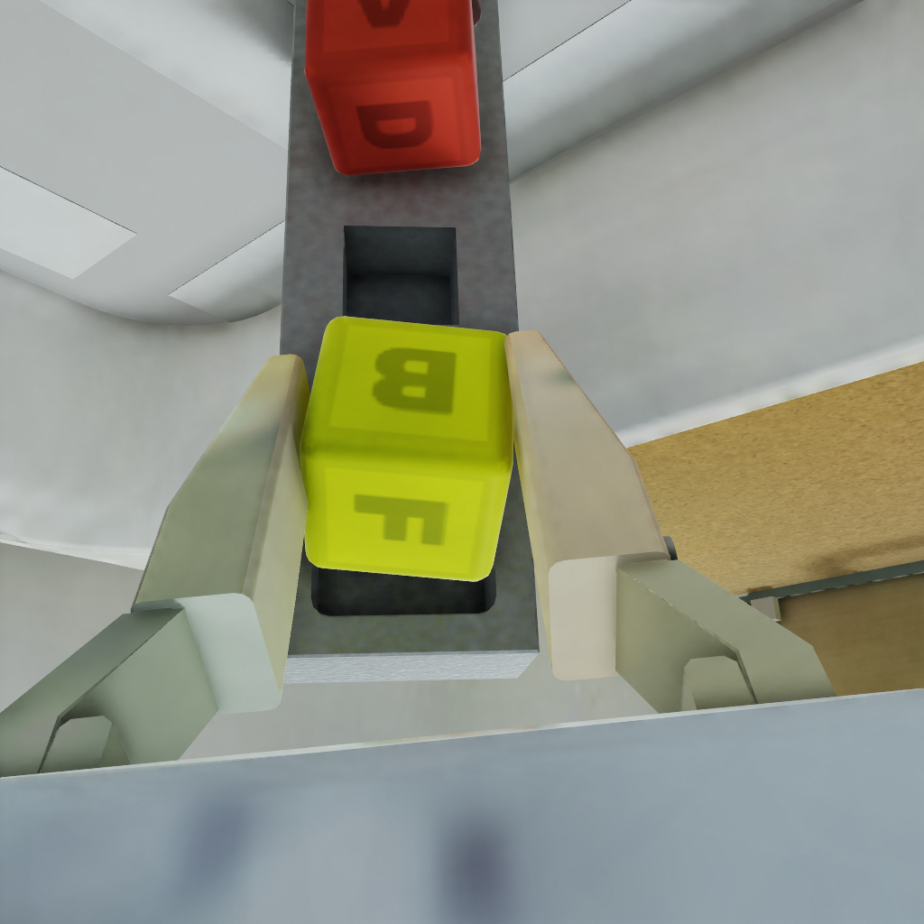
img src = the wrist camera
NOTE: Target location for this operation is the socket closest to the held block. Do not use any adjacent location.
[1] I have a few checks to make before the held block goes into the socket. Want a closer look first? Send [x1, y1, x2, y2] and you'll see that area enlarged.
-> [220, 290, 650, 720]
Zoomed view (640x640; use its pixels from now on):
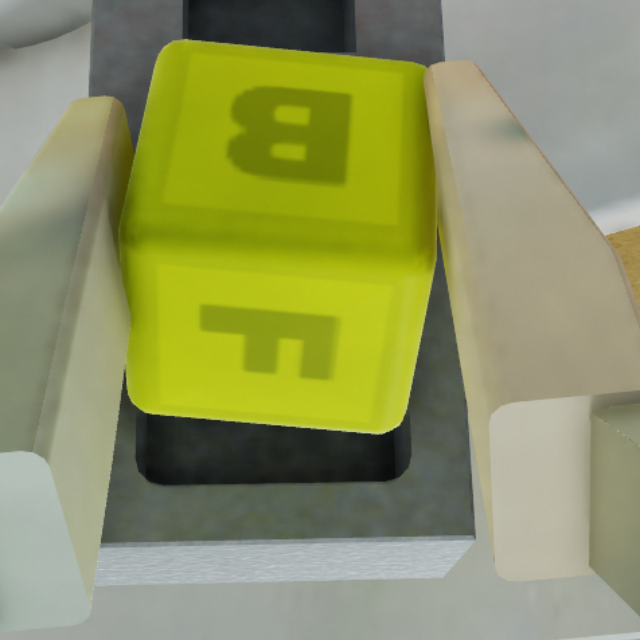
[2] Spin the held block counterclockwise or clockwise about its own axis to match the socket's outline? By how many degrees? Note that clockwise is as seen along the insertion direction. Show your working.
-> Across its leading end, its midline runs from (149, 315) to (400, 338)
Matched to the socket, that would run from (148, 326) to (400, 328)
So it's rolled about 6° clockwise
Final answer: Counterclockwise, 6 degrees
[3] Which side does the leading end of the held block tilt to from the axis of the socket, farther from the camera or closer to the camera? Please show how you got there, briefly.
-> If it were straight, the held block would be seen about 19° from end-on
It's seen about 39° from end-on
Its rear end leans 39 - 19 = 20° farther from the camera, so its leading end points closer to the camera
Final answer: Closer
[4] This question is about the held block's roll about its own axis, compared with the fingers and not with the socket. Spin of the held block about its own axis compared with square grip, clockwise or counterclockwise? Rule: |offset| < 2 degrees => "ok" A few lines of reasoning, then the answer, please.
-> Across its leading end, its midline runs from (149, 315) to (400, 338)
Square in the fingers, that would run from (148, 326) to (400, 328)
So it's rolled about 6° clockwise
Final answer: Clockwise
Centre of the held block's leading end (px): (275, 327)
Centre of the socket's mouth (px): (273, 350)
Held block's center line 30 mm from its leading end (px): (287, 162)
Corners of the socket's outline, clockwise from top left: (141, 227), (400, 227), (413, 481), (134, 485)
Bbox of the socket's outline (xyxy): [134, 227, 413, 485]
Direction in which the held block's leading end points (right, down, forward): [-0.09, 0.67, 0.74]
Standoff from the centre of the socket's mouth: 10.6 mm
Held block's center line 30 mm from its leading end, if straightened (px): (281, 241)
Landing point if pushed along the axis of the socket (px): (273, 351)
